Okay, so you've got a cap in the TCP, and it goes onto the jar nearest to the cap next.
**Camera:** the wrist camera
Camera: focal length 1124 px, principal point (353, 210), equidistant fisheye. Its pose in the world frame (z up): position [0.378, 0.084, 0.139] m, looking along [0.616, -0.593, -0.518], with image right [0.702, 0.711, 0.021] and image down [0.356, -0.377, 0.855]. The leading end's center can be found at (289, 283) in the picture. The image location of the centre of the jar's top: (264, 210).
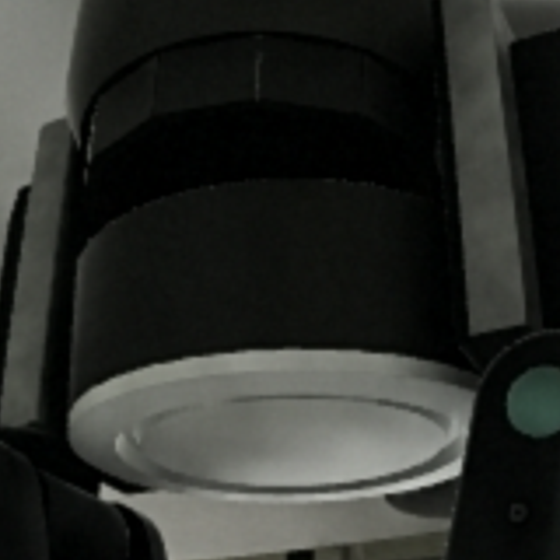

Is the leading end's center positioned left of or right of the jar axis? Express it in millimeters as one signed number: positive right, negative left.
3
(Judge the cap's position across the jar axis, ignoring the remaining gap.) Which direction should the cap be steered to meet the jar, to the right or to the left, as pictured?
It should be steered to the left.
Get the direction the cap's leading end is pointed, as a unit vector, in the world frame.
[-0.05, 0.02, -1.00]
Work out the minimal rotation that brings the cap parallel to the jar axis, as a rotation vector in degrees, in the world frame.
[-1, -3, 0]
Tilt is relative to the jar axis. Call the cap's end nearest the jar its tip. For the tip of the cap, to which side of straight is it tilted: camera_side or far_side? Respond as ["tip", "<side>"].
["tip", "camera_side"]
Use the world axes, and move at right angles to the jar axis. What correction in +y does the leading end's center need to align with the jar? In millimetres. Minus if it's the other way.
2
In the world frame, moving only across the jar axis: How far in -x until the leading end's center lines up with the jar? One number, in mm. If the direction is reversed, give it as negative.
5
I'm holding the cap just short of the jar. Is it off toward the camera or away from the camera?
It's off away from the camera.
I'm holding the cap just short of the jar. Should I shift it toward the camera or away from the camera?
I should shift it toward the camera.
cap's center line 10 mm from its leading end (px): (291, 380)
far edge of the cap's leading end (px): (286, 359)
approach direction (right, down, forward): [-0.02, -0.86, 0.52]
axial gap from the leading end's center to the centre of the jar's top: 5 mm
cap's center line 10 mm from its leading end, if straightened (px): (289, 378)
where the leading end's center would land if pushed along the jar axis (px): (290, 236)
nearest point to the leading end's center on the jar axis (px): (263, 258)
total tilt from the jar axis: 3°
